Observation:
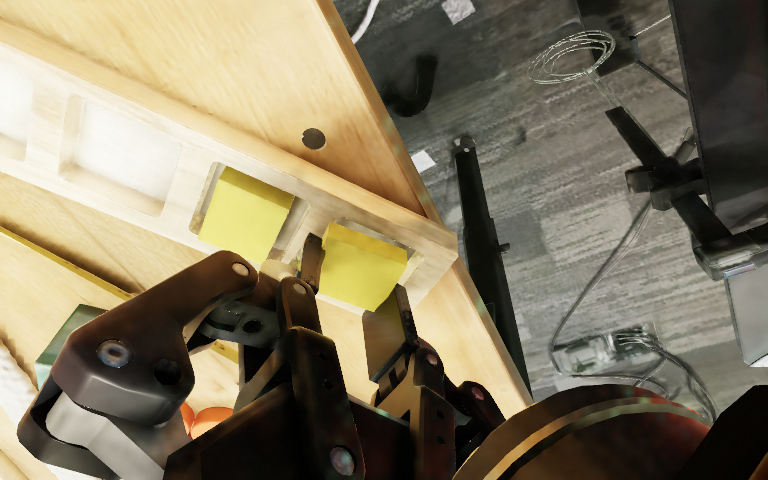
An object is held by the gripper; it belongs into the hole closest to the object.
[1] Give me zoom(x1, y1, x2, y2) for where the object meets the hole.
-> zoom(260, 80, 530, 350)
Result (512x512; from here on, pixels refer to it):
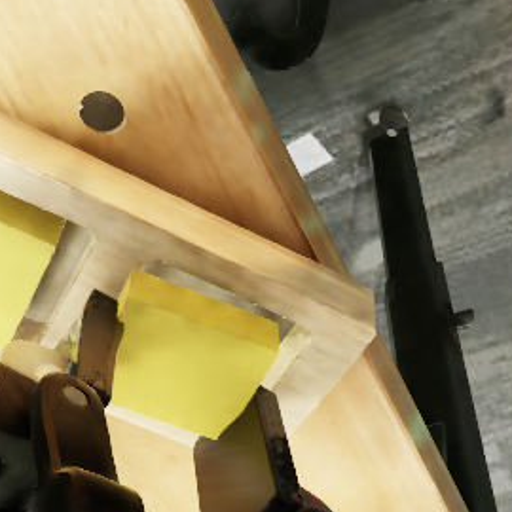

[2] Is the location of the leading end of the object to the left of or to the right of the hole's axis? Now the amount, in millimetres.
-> left, 3.2 mm

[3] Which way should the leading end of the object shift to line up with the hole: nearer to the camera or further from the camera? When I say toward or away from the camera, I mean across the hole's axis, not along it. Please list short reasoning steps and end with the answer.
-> Leading end at [180, 342], hole at [194, 353]
Gap along the axis ≈ 9.6 mm
Pushed straight in, it lands at [185, 314]
Its miss has a component of 38.2 px nearer to the camera
Scale that way ≈ 3.53 px/mm
Offset = 38.2 / 3.53 = 10.8 mm
=> further

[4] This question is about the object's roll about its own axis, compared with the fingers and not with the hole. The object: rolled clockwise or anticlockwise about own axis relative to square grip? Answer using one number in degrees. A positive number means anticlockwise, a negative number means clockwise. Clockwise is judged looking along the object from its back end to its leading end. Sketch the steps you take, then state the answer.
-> Across its leading end, its midline runs from [107, 315] to [251, 368]
Square in the fingers, that would run from [114, 304] to [243, 379]
So it's rolled about 12° anticlockwise
=> 12

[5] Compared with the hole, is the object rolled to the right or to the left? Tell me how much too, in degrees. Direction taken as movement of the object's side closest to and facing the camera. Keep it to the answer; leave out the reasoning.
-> left, 3°

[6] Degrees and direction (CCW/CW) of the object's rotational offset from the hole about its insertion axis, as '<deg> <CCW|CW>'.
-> 3 CCW

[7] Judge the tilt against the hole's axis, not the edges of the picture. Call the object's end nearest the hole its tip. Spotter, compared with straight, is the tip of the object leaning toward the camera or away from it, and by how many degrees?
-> Away from the camera, 5°

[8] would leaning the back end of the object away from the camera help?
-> yes

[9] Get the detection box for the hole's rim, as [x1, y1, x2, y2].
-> [79, 255, 315, 439]

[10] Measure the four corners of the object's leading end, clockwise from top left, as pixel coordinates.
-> [130, 265], [278, 322], [225, 412], [85, 362]

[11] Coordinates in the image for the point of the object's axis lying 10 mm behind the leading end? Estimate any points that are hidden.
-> [178, 372]

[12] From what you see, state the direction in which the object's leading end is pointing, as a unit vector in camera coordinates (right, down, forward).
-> [0.00, -0.55, 0.83]
